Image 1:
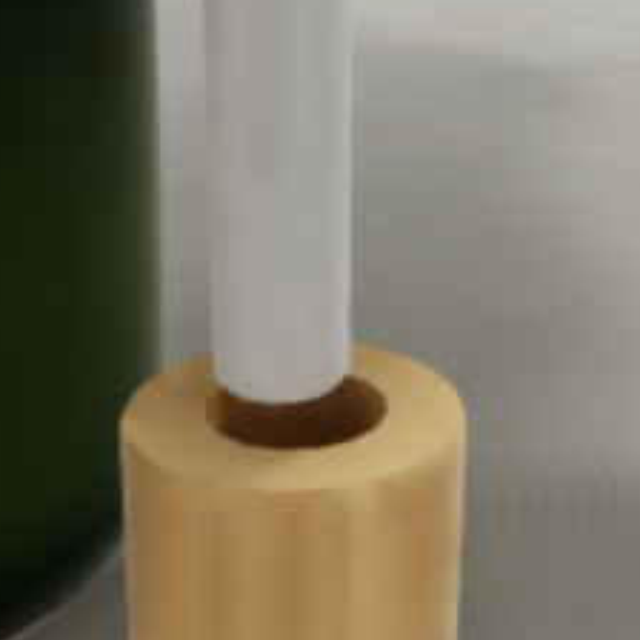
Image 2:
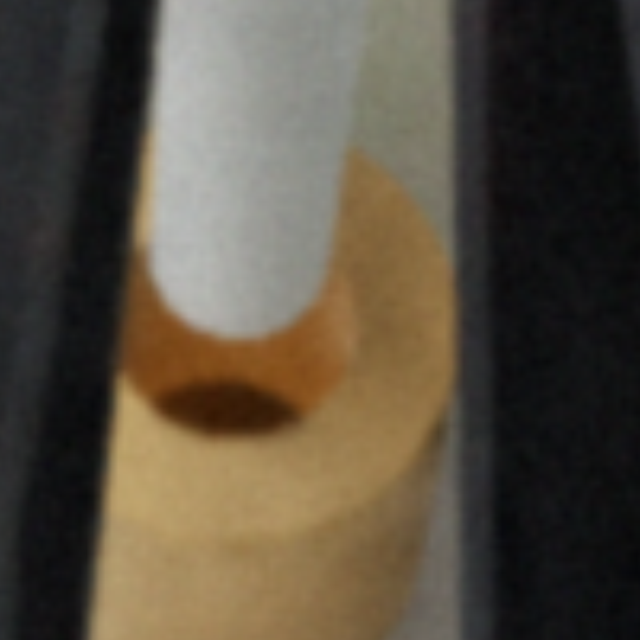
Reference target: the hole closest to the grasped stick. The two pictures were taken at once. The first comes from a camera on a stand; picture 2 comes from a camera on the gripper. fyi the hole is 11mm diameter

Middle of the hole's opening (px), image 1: (296, 407)
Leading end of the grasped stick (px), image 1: (282, 378)
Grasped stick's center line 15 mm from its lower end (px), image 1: (279, 135)
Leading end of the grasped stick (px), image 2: (238, 262)
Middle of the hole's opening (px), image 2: (232, 321)
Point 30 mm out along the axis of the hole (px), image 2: (252, 47)
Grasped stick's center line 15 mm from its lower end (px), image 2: (252, 129)
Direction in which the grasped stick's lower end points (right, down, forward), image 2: [-0.03, 0.44, 0.90]
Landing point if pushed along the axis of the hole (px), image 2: (236, 284)
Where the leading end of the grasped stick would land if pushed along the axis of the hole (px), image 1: (282, 419)

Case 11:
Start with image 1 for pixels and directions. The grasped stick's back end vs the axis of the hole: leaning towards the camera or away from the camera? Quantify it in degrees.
0°

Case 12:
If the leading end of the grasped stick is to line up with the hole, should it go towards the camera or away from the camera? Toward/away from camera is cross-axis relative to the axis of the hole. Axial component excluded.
Away

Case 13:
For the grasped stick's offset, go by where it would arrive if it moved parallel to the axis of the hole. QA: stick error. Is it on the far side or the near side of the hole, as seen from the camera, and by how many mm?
Near side, 1.6 mm
